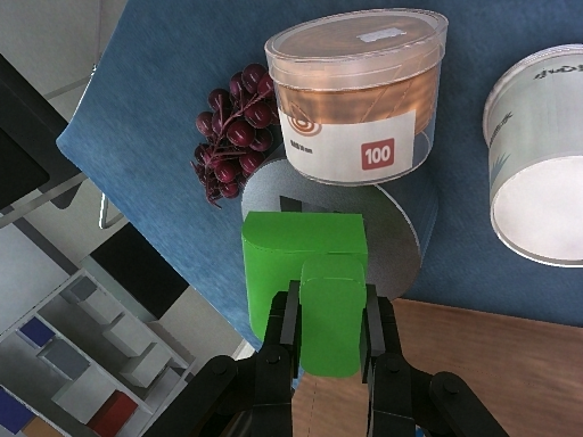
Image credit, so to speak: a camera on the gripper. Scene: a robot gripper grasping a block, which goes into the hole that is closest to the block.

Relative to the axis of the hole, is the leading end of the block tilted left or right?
Left
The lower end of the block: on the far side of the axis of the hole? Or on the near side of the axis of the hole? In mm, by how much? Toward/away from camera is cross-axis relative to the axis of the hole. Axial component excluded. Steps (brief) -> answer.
Leading end at (304, 259), hole at (321, 240)
Gap along the axis ≈ 40.4 mm
Pushed straight in, it lands at (331, 217)
Its miss has a component of 25.4 px to the near side
Scale that way ≈ 0.99 px/mm
Offset = 25.4 / 0.99 = 25.7 mm
Answer: 25.7 mm to the near side
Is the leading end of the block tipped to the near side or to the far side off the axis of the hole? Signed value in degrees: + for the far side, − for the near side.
22
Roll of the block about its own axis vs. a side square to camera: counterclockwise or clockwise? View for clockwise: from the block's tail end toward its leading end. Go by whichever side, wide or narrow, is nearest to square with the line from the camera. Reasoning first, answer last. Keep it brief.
Across its leading end, its midline runs from (252, 257) to (358, 261)
Square to the camera, that would run from (252, 253) to (357, 265)
So it's rolled about 6° counterclockwise
Answer: Counterclockwise
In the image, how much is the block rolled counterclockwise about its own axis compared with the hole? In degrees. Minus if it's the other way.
2
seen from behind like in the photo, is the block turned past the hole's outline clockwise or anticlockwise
anticlockwise
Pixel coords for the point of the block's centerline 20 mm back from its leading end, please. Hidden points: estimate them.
(302, 280)
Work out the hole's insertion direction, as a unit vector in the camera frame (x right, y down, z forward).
[0.46, -0.61, 0.65]
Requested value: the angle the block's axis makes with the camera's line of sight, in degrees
34
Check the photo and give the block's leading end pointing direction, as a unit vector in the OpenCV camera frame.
[0.10, -0.46, 0.88]
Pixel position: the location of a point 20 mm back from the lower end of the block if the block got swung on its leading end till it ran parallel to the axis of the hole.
(288, 284)
